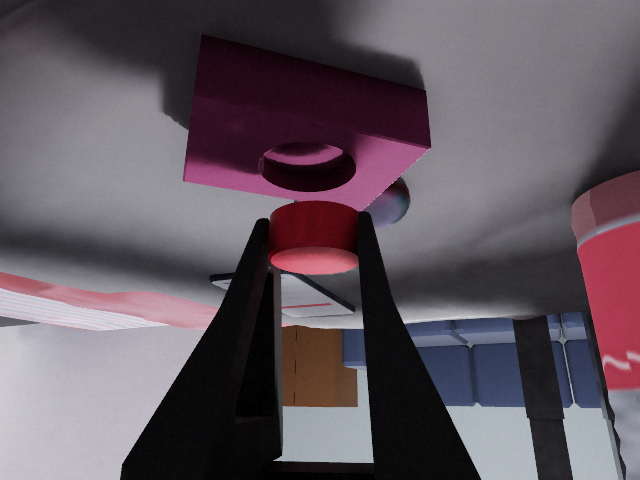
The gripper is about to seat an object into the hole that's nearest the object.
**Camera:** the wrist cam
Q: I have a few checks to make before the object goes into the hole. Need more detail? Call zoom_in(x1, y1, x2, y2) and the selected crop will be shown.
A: zoom_in(220, 90, 420, 290)
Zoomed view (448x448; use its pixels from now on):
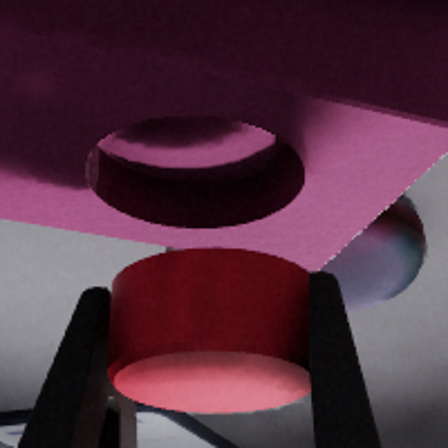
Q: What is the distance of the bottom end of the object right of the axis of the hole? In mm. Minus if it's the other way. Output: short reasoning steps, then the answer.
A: Leading end at (214, 292), hole at (195, 178)
Gap along the axis ≈ 15.9 mm
Pushed straight in, it lands at (216, 196)
Its miss has a component of 21.4 px right
Scale that way ≈ 6.74 px/mm
Offset = 21.4 / 6.74 = 3.2 mm
So: +3.2
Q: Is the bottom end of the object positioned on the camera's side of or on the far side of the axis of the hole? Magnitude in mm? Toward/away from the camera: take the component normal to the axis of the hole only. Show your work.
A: Leading end at (214, 292), hole at (195, 178)
Gap along the axis ≈ 15.9 mm
Pushed straight in, it lands at (216, 196)
Its miss has a component of 17.5 px away from the camera
Scale that way ≈ 3.37 px/mm
Offset = 17.5 / 3.37 = 5.2 mm
So: 5.2 mm to the far side
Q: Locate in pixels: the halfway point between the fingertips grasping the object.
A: (213, 294)
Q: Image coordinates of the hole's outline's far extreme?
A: (195, 228)
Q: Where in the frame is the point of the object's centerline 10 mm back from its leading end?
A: (214, 357)
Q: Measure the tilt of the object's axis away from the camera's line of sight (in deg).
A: 67
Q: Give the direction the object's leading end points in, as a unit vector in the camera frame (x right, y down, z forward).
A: [0.00, -0.93, 0.36]
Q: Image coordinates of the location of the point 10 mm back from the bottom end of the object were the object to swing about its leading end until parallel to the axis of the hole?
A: (213, 357)
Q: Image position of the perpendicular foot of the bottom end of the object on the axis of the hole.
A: (192, 277)
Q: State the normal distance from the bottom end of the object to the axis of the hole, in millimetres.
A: 6.1
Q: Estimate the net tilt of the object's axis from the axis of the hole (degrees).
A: 1
